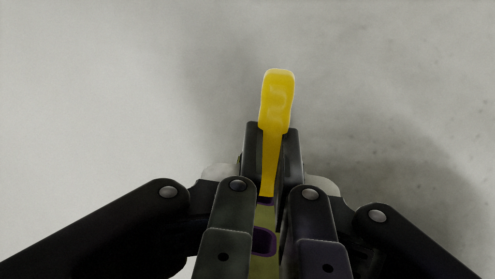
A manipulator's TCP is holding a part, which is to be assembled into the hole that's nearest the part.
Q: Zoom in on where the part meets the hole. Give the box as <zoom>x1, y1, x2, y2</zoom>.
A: <zoom>160, 59, 380, 279</zoom>
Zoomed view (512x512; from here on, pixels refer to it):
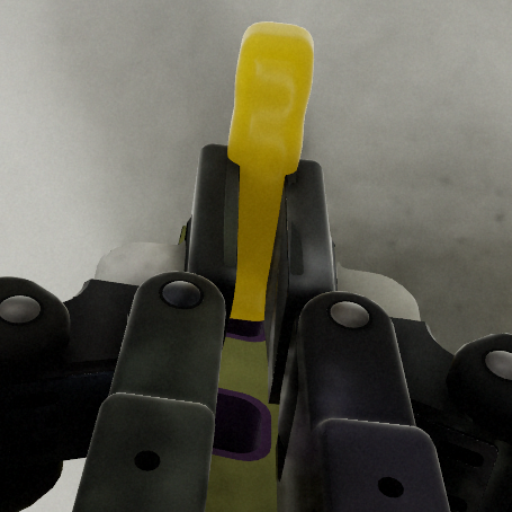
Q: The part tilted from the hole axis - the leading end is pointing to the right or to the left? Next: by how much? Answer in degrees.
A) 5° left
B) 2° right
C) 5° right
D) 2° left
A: C
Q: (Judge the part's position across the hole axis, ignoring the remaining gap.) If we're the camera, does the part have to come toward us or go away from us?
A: toward us
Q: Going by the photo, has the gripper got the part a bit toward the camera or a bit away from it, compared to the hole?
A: A bit away from the camera, 3.4 mm.
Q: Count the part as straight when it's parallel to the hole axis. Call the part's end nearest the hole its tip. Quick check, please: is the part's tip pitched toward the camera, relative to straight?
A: No
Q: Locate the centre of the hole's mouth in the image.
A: (215, 419)
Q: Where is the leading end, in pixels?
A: (242, 307)
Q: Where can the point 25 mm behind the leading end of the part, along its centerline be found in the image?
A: (258, 187)
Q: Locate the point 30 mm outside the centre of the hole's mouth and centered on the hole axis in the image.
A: (251, 277)
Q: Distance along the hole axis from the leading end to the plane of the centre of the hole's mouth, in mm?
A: 22.1 mm
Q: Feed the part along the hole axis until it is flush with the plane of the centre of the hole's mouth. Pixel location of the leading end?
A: (217, 408)
